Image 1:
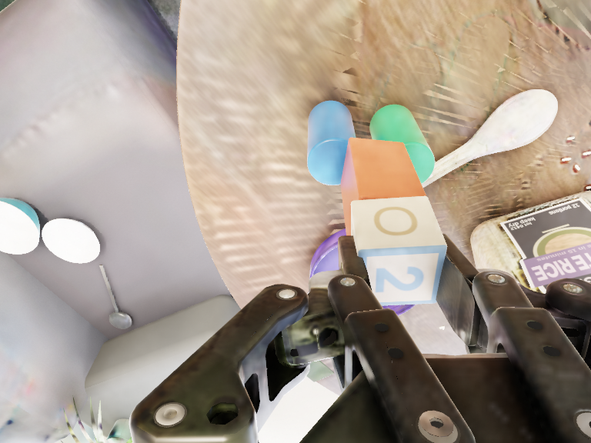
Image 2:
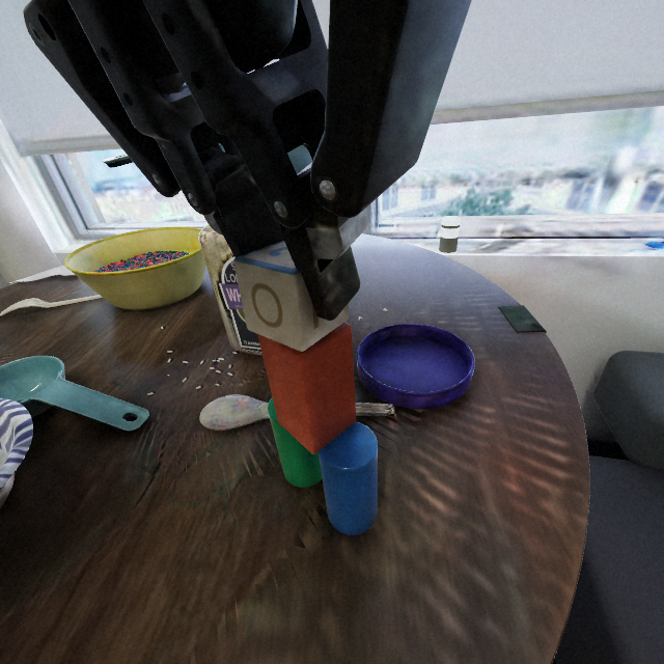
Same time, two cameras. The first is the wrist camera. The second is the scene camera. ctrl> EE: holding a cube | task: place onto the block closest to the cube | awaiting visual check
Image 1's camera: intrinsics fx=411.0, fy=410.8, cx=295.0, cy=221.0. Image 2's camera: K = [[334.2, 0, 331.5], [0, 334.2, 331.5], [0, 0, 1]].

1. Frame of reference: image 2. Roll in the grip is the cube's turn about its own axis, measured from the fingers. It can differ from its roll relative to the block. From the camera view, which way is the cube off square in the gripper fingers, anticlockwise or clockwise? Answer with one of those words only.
anticlockwise
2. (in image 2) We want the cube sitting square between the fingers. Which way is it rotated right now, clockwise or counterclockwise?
Right now it's rotated counterclockwise, by 2.8°.
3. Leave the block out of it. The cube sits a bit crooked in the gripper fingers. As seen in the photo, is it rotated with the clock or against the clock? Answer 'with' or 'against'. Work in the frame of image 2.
against
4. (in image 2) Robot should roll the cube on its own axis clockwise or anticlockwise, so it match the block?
clockwise
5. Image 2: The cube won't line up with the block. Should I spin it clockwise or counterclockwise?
Spin it 10.6° clockwise.
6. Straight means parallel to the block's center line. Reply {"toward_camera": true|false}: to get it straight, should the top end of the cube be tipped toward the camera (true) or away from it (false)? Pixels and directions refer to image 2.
{"toward_camera": true}
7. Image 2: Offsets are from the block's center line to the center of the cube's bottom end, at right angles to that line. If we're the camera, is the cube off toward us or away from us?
toward us
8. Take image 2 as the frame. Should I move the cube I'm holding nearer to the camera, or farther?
I should move it farther.
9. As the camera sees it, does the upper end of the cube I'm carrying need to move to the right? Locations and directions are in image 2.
No
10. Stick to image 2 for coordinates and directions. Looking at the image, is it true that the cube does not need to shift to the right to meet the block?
No
